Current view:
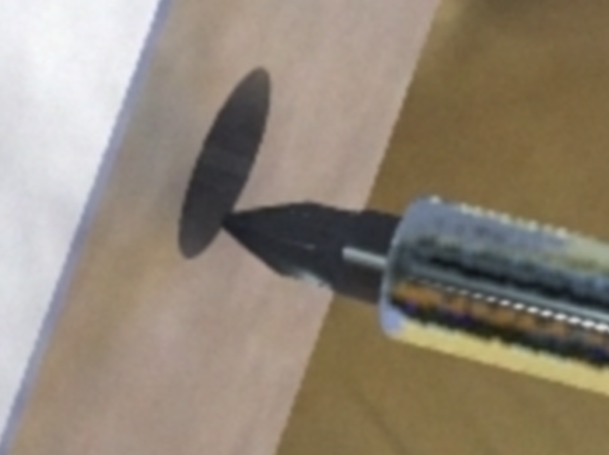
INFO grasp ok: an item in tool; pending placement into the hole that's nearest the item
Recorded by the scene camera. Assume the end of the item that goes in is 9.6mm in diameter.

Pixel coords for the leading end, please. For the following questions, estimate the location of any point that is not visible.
[223, 219]
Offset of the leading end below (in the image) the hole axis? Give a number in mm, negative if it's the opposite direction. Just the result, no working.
3.5
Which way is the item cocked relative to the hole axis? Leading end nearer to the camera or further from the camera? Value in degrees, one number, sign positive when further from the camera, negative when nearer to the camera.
3
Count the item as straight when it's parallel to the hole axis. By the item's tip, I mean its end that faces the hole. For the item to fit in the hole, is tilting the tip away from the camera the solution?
No
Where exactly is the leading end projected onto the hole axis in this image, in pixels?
[244, 170]
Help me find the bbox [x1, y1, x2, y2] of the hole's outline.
[178, 67, 270, 259]
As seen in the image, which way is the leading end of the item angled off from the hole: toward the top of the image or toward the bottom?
bottom
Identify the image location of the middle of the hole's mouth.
[225, 163]
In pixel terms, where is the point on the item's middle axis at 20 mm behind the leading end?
[508, 291]
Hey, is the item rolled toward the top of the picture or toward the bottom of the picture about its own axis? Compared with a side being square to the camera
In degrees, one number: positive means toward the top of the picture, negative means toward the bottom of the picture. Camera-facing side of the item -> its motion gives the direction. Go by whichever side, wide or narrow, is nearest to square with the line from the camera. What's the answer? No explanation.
-15
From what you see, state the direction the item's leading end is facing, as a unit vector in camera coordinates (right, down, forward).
[-0.94, -0.20, 0.28]
